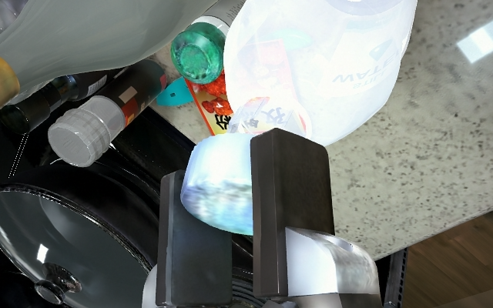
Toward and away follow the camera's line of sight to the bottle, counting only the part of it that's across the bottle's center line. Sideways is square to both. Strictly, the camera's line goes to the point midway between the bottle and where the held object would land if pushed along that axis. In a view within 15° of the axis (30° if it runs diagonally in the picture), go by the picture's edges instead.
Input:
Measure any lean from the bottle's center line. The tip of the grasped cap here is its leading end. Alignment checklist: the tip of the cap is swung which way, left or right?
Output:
left

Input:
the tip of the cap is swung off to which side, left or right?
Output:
left

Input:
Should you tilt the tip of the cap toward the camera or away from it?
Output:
away

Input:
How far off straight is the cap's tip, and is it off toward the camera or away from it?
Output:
12°, toward the camera

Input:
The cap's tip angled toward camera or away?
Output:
toward

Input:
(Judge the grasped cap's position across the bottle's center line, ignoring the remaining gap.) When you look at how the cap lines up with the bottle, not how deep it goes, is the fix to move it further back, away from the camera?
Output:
Yes

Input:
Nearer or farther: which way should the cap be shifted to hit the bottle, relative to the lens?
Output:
Farther

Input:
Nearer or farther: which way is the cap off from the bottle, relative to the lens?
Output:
Nearer
